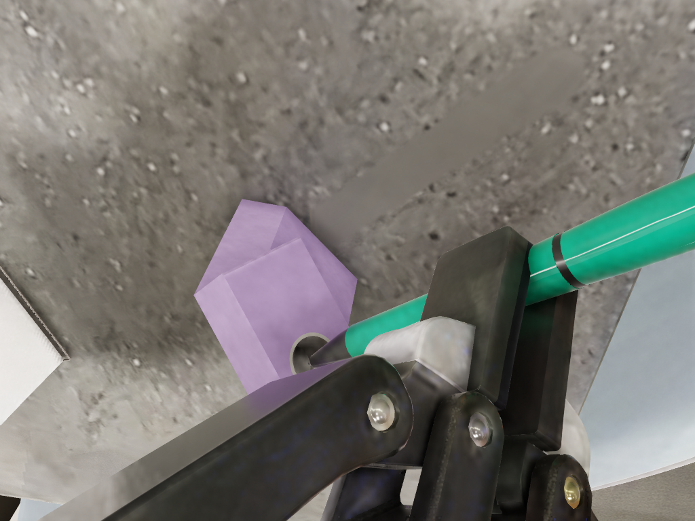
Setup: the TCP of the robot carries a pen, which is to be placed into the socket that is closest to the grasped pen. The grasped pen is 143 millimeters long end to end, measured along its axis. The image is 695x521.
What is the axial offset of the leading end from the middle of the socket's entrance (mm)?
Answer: 1.7

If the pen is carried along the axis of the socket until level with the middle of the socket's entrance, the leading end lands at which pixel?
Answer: [306, 364]

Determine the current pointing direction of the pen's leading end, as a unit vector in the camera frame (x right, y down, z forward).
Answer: [-0.62, 0.35, 0.70]

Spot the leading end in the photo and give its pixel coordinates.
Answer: [309, 363]

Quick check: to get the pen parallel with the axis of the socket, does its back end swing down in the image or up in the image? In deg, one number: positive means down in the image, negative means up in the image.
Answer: 4

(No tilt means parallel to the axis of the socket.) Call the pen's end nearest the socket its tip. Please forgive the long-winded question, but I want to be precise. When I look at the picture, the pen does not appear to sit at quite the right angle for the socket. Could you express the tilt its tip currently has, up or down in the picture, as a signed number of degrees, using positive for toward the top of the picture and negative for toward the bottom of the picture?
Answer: -4°

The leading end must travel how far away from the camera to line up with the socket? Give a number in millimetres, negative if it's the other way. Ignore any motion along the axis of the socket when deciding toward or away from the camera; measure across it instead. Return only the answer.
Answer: 2.7

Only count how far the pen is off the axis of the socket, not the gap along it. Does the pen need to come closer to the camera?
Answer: No.

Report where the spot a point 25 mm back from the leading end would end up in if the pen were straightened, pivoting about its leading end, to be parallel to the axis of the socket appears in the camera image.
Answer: [351, 351]

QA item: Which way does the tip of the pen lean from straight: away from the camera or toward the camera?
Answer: The tip leans 10° toward the camera.

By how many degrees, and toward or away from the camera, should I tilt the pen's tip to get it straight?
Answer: 10 degrees, away from the camera.

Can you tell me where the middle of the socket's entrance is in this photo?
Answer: [314, 360]

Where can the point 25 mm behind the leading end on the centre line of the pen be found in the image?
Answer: [362, 342]
